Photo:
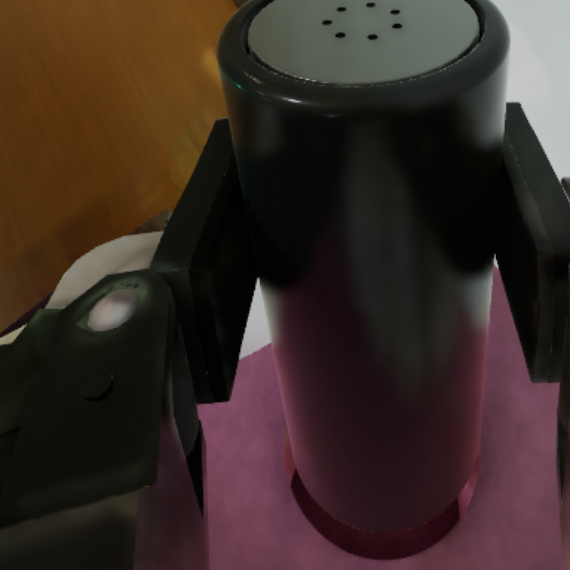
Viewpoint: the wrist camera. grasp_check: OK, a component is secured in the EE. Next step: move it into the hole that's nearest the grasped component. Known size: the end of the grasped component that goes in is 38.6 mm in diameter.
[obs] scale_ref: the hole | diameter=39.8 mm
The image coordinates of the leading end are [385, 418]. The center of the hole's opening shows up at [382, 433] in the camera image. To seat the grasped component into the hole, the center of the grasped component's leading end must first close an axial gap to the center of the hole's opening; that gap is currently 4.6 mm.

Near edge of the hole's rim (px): [366, 558]
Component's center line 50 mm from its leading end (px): [375, 235]
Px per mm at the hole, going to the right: 4.9
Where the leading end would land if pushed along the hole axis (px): [383, 430]
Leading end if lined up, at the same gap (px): [383, 421]
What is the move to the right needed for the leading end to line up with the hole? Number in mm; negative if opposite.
0
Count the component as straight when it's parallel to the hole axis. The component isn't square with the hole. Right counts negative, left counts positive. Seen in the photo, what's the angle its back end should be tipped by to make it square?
-6°
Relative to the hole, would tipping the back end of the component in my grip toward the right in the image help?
Yes
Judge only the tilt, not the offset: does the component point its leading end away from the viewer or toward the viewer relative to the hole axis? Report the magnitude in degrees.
Toward, 4 degrees
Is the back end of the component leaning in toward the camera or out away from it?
away
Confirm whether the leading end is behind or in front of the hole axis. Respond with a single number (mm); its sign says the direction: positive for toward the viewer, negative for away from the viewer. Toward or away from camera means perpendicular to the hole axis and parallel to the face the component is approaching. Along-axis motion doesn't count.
-1
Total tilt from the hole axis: 7 degrees
